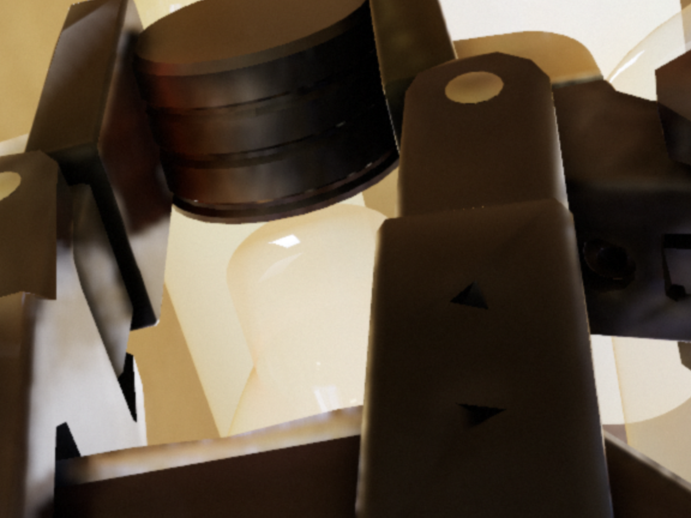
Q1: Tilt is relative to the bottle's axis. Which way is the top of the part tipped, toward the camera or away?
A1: away
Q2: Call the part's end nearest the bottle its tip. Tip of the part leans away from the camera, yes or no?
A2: No
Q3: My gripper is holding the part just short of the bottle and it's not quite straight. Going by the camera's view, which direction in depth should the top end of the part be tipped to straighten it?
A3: Toward the camera
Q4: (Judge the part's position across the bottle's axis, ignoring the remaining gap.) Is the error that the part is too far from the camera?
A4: No
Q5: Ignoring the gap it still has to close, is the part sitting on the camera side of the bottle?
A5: Yes
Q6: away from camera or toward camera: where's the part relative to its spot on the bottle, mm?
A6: toward camera, 15.4 mm
